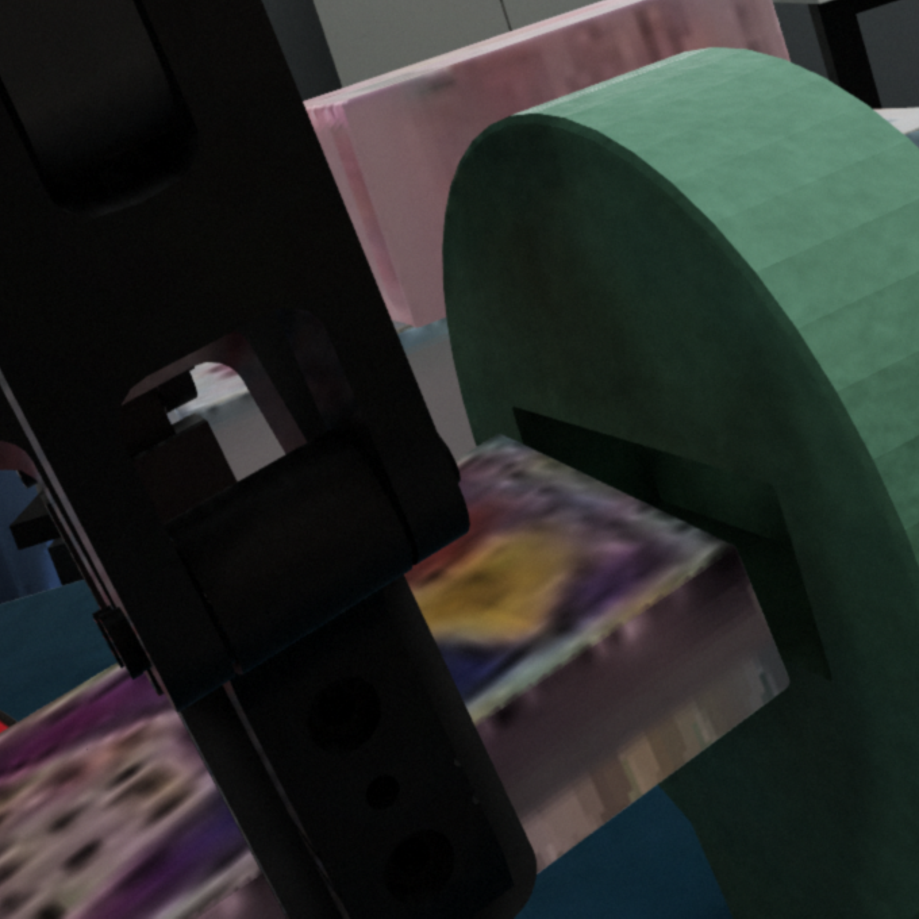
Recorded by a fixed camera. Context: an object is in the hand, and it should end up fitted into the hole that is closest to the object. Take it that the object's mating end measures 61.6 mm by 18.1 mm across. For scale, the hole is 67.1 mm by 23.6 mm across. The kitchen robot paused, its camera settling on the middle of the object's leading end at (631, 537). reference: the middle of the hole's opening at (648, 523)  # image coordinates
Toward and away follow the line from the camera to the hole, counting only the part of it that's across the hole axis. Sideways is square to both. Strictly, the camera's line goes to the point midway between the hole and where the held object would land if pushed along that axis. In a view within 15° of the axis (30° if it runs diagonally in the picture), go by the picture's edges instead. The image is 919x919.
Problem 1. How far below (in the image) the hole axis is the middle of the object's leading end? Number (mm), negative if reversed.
+1
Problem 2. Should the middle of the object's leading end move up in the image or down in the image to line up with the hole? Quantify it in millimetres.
1 mm up
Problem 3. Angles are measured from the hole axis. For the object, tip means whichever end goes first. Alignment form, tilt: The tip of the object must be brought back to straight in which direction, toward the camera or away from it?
The tip must be brought back 3.0° away from the camera.
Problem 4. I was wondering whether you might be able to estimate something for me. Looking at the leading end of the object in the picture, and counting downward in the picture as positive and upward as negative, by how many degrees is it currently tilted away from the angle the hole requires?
-5.7°
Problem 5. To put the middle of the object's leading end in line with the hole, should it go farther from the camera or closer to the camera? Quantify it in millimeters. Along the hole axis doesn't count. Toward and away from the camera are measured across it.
3 mm farther
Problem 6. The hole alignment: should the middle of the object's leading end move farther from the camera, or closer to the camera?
farther
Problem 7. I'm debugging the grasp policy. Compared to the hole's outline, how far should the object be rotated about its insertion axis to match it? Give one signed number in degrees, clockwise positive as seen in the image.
-2.6°
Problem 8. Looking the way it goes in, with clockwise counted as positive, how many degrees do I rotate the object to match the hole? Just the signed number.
-2.6
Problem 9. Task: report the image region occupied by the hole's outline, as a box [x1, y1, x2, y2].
[510, 405, 834, 682]
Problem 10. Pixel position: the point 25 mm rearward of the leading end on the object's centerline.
(464, 647)
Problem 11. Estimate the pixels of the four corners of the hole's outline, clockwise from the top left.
(510, 405), (774, 484), (834, 682), (558, 551)
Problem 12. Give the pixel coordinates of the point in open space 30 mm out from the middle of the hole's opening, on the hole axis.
(442, 629)
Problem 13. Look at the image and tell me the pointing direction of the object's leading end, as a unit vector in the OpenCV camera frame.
[0.82, -0.45, 0.37]
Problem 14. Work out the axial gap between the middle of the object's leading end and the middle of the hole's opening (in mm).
4
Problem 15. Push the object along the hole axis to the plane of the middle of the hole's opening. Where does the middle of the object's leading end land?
(657, 523)
